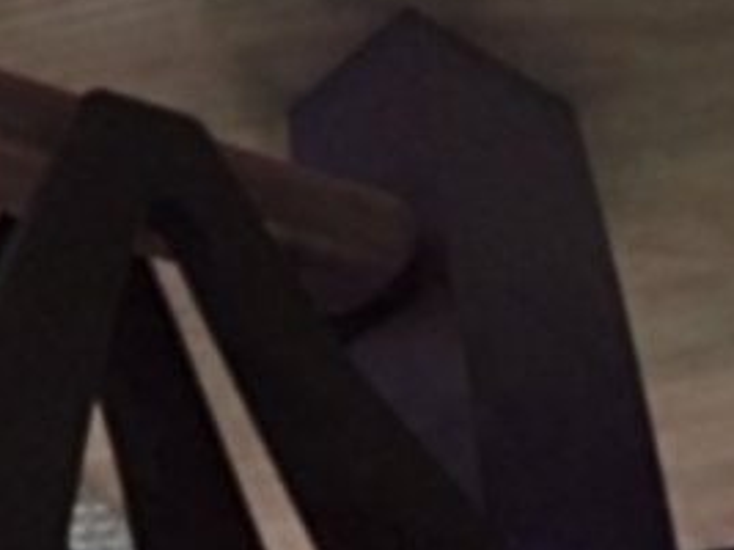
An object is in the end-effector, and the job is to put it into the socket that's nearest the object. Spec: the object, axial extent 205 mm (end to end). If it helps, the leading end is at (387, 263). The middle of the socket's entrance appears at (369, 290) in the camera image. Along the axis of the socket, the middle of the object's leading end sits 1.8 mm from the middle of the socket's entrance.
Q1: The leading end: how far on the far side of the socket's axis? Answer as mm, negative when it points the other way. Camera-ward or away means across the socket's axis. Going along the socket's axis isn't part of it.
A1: -3.3
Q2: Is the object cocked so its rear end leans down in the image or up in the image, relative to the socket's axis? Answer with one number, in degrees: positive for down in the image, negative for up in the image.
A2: +5
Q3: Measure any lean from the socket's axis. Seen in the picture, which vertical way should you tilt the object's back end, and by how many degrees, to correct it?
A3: Up, 5°
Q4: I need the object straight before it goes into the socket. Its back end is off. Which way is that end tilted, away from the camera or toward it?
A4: Away from the camera.
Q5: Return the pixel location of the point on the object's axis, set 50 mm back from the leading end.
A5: (19, 143)
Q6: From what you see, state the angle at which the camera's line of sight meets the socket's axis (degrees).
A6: 53 degrees
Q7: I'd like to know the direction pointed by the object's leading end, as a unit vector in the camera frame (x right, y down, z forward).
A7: [0.87, 0.31, 0.39]
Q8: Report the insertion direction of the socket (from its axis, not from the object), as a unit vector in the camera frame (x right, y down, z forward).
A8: [0.81, 0.39, 0.44]
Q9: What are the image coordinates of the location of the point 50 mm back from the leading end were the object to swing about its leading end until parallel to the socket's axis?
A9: (42, 109)
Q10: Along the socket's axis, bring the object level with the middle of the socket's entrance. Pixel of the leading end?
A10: (397, 267)
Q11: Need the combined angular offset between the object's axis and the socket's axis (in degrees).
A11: 6 degrees
